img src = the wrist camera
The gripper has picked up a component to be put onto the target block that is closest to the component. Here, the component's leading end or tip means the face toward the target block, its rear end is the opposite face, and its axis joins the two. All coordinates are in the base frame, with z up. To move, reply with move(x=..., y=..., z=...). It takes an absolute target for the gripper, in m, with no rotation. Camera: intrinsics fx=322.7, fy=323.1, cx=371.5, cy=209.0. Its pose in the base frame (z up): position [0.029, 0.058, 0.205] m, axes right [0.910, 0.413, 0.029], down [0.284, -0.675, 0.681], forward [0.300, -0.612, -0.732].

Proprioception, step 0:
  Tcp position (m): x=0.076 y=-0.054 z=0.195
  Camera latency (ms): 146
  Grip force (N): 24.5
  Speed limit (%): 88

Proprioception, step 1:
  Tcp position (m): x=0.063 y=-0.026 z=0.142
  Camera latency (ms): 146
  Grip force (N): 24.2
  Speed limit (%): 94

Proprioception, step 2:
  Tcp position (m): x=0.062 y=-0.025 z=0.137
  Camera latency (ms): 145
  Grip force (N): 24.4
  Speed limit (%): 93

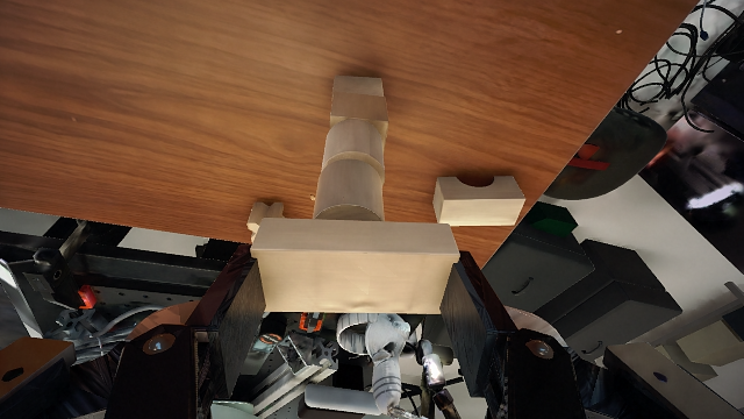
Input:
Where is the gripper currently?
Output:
x=0.062 y=-0.025 z=0.137

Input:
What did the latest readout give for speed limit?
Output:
93%

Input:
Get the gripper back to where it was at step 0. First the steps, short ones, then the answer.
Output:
Now at x=0.062 y=-0.025 z=0.137
Move by x=0.014 y=-0.029 z=0.058
x: 0.062 + 0.014 = 0.076
y: -0.025 - 0.029 = -0.054
z: 0.137 + 0.058 = 0.195
Final answer: move(x=0.076, y=-0.054, z=0.195)
